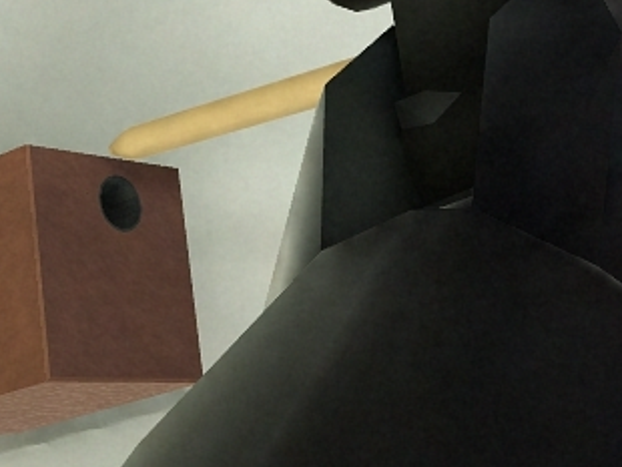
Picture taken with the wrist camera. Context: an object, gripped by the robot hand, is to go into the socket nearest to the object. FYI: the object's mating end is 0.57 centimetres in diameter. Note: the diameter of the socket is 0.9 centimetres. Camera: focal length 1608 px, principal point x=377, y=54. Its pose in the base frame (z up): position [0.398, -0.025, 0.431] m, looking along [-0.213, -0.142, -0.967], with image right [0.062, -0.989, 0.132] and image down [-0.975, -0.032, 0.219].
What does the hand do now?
Swing the object's back end 4° toward the top of the picture and 4° away from the viewer, pivoting on its leading end. Shift the object 9 mm toward the bottom of the picture and 3 mm away from the viewer. Then slide it straight in.
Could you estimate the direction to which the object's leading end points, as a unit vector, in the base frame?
[-0.40, 0.67, -0.63]
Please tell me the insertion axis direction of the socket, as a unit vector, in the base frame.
[-0.46, 0.69, -0.55]
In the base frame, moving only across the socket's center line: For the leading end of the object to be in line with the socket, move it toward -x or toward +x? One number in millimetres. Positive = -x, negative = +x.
8
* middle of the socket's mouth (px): x=120, y=203
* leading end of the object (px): x=113, y=149
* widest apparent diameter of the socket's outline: 53 px
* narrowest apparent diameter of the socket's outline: 36 px
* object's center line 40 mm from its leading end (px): x=288, y=97
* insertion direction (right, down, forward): [-0.79, 0.31, 0.54]
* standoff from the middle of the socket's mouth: 6 mm
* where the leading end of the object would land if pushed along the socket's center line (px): x=89, y=159
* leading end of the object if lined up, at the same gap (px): x=144, y=194
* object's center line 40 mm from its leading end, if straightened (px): x=294, y=77
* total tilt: 6°
